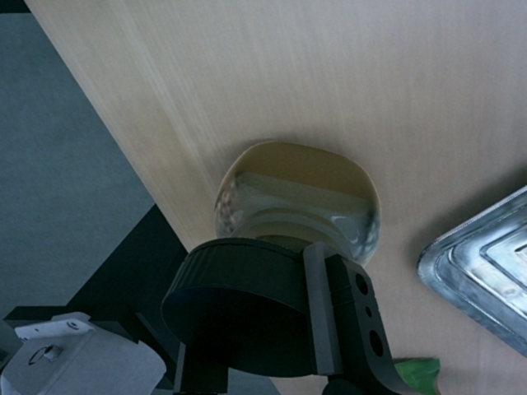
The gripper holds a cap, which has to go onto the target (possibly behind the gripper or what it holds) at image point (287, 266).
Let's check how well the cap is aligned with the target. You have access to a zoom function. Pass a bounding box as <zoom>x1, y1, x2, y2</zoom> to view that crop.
<zoom>120, 105, 410, 395</zoom>
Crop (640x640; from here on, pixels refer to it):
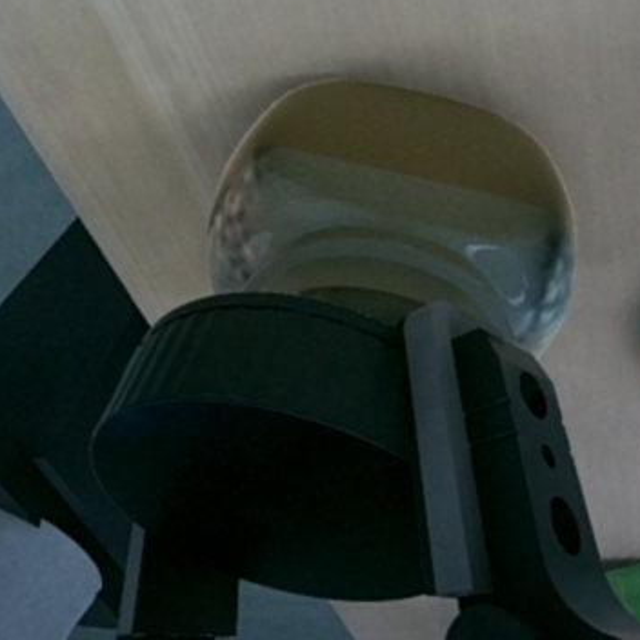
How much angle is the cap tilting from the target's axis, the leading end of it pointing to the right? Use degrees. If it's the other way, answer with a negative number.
1
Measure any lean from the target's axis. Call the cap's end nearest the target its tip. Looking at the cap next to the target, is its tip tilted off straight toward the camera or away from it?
Its tip is tilted off toward the camera.
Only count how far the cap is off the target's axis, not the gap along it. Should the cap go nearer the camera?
No
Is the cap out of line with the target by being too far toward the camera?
Yes
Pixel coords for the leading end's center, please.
[301, 411]
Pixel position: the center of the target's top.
[368, 355]
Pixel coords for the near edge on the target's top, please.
[394, 245]
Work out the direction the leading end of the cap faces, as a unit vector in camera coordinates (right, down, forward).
[0.21, -0.62, 0.76]
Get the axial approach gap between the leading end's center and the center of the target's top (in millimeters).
22.3 mm
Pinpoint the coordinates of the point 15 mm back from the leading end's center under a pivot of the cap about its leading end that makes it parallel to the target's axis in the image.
[282, 486]
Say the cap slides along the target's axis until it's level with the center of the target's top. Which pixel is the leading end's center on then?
[322, 325]
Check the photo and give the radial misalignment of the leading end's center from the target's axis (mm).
12.4 mm
